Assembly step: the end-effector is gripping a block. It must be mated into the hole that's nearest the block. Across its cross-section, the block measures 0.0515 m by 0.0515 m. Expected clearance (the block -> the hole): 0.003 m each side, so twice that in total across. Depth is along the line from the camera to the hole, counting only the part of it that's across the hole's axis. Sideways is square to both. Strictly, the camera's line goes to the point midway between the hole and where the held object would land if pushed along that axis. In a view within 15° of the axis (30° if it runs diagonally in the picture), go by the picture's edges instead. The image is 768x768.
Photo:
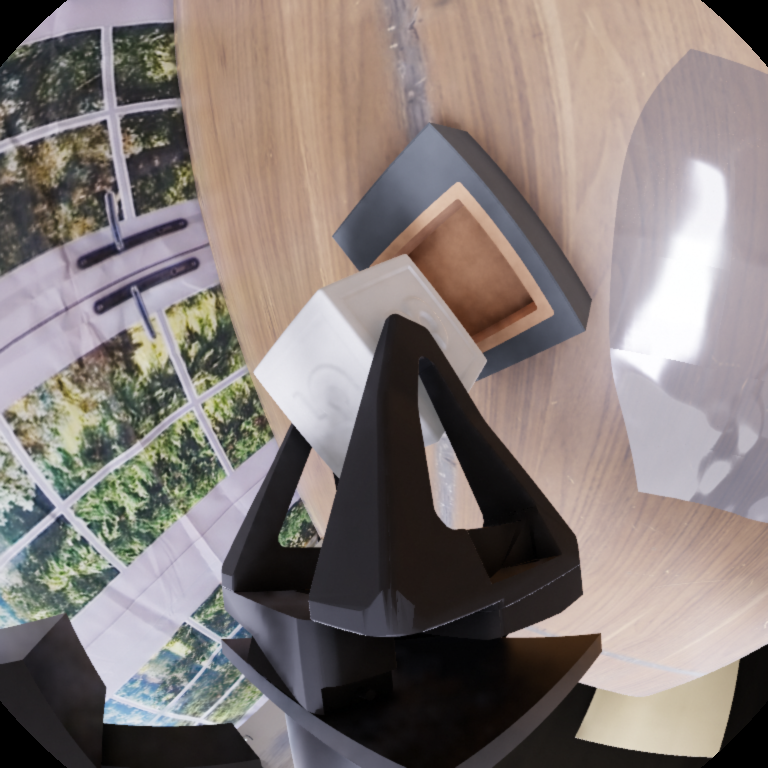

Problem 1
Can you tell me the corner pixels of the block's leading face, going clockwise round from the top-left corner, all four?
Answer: [334, 321], [406, 252], [488, 359], [402, 407]
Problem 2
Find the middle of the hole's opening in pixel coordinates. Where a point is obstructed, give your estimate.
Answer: [452, 285]
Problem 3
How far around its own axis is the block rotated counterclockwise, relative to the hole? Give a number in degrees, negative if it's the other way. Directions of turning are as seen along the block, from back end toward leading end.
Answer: 1
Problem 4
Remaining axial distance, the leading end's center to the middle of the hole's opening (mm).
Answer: 31 mm
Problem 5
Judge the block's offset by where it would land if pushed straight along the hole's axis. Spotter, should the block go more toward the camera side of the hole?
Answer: Yes
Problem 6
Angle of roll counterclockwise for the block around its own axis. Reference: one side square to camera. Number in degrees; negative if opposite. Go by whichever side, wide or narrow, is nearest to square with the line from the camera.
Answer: -3
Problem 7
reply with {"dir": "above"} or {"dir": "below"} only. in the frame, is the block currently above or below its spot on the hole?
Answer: {"dir": "below"}
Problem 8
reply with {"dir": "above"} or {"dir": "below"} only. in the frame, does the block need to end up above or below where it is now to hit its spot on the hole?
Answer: {"dir": "above"}
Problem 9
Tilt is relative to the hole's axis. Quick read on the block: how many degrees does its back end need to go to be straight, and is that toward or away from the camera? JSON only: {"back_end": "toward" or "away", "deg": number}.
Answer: {"back_end": "away", "deg": 6}
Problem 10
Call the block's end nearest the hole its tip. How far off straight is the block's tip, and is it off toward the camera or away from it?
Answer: 6°, away from the camera
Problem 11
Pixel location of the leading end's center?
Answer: [404, 338]
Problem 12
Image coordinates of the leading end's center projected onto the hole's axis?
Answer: [418, 309]
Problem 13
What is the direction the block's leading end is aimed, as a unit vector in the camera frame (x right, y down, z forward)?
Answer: [0.49, -0.48, 0.73]
